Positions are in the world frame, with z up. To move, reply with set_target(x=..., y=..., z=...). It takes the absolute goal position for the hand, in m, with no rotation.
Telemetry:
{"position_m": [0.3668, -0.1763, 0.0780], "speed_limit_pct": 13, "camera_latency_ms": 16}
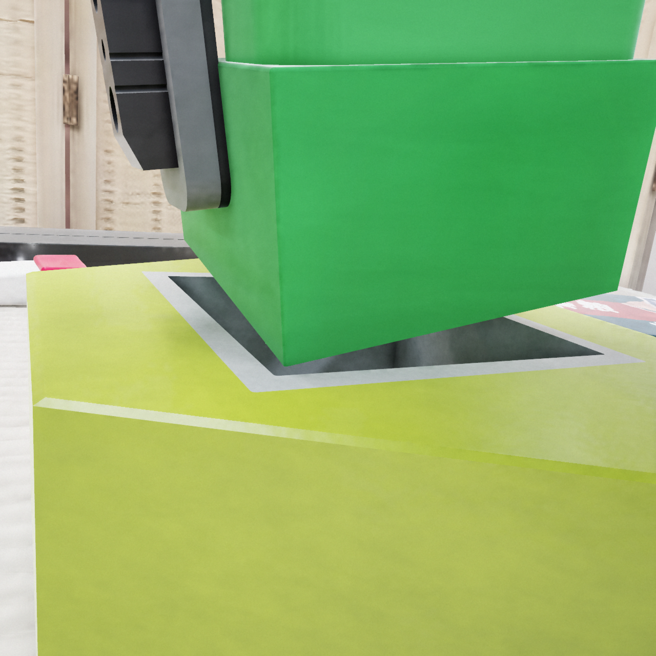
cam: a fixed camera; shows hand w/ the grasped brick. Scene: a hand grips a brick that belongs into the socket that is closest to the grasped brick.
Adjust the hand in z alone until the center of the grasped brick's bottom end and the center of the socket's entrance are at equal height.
set_target(x=0.3668, y=-0.1763, z=0.0676)
